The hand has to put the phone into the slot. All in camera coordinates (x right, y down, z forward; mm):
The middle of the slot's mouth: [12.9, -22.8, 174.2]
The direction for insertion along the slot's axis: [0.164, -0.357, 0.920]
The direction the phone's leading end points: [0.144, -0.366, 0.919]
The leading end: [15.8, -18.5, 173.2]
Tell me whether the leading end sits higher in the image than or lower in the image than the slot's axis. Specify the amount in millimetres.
lower, 3.6 mm
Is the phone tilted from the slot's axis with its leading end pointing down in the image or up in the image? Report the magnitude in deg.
0°
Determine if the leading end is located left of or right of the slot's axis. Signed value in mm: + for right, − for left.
3.3
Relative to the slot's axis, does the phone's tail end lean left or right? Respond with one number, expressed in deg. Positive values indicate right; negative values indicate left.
1
